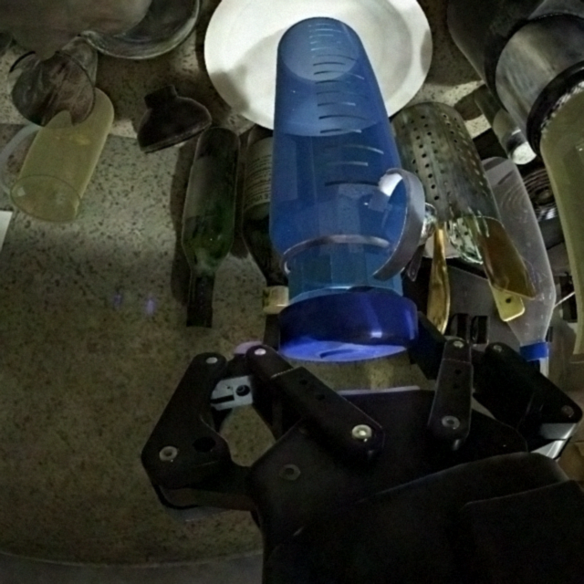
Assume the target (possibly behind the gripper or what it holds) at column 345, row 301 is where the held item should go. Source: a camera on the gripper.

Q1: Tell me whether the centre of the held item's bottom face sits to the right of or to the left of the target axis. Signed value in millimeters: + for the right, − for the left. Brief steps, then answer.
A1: Leading end at (347, 314), target at (345, 301)
Gap along the axis ≈ 10.4 mm
Pushed straight on, it lands at (346, 295)
Its miss has a component of 1.6 px to the right
Scale that way ≈ 1.78 px/mm
Offset = 1.6 / 1.78 = 0.9 mm
Answer: 0.9

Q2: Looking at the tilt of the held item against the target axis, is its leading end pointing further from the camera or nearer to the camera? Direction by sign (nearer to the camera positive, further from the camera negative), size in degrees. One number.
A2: -5

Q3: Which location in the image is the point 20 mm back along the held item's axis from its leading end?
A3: (349, 351)

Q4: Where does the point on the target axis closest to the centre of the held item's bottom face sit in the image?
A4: (346, 319)
